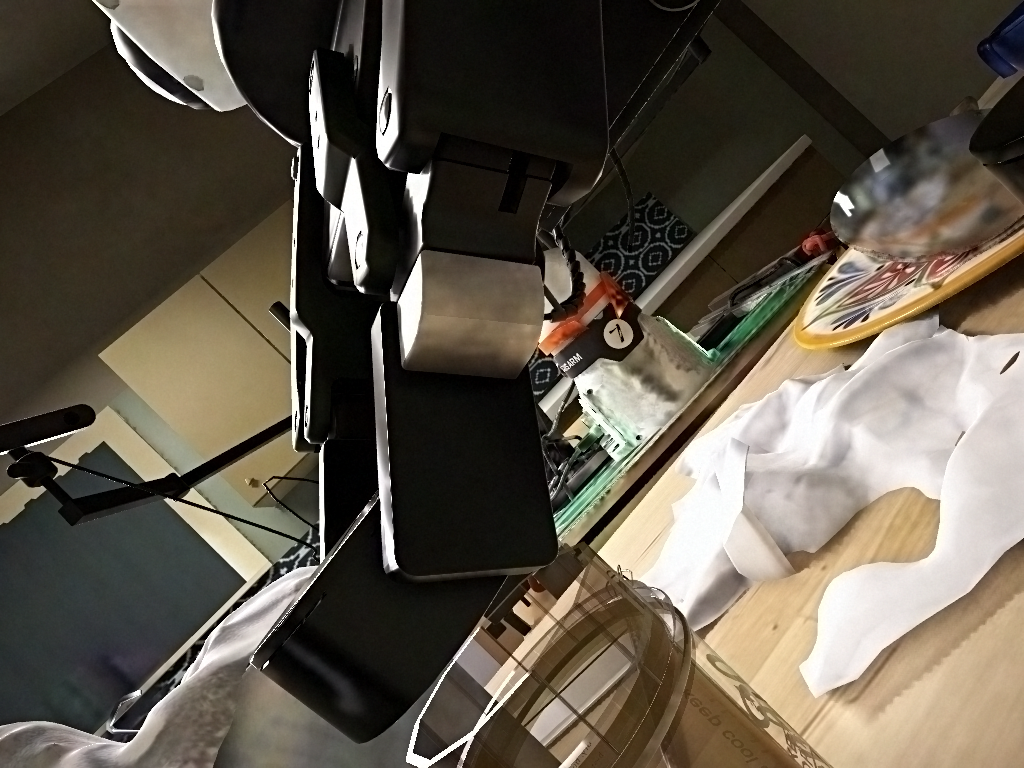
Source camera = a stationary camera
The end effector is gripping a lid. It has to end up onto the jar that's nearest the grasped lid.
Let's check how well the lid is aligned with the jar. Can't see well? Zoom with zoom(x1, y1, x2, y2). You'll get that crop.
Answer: zoom(300, 378, 690, 768)
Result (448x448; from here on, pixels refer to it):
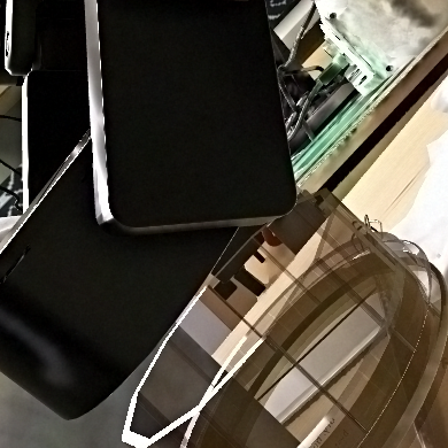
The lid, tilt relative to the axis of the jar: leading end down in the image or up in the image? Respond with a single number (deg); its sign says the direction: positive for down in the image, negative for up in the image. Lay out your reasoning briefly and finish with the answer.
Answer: Leading end at (174, 247)
10 mm back along its center line: (119, 205)
If it were straight, that would be at (124, 198)
The difference has a component of 8.6 px down in the image
At about 7.31 px/mm, that's 8.6 / 7.31 = 1.2 mm
Its tail end leans asin(1.2 / 10) = 7° that way, so its leading end points up in the image
Final answer: -7
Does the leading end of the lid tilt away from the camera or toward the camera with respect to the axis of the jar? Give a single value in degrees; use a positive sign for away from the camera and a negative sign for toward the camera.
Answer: +4
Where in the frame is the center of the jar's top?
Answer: (230, 303)
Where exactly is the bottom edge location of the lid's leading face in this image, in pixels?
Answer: (60, 408)
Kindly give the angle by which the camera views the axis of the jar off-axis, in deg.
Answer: 76°
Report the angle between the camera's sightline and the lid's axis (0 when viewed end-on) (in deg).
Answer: 78°
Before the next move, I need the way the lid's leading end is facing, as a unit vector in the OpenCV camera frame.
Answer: [0.78, 0.62, 0.08]
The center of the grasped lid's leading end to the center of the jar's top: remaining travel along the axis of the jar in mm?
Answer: 11.3 mm
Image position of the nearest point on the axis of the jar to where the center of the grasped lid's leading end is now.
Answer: (173, 248)
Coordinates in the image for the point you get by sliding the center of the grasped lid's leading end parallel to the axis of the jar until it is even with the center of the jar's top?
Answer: (230, 302)
